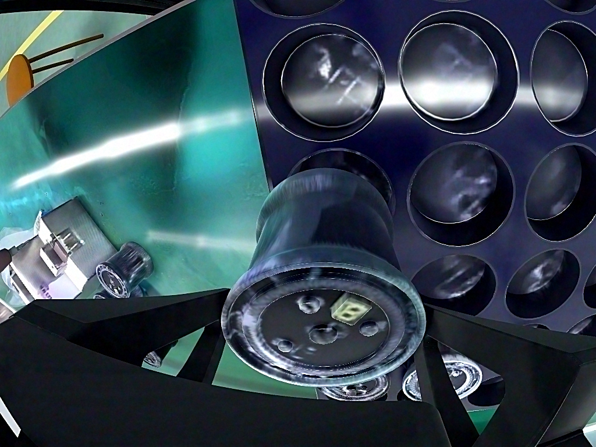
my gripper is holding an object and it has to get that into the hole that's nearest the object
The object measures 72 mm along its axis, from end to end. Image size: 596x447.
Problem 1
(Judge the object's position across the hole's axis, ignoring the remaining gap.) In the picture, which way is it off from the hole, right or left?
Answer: left

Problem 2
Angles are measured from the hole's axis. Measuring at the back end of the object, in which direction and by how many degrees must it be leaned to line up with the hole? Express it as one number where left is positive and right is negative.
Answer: +11°

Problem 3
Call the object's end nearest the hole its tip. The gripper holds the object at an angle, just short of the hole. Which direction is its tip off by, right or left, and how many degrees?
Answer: Left, 11 degrees

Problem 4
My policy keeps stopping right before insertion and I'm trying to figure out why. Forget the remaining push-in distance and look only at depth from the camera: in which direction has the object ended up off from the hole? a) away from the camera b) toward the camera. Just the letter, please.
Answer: b

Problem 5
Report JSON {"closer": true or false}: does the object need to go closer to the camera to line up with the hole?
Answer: {"closer": false}

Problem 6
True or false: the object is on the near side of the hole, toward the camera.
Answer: True
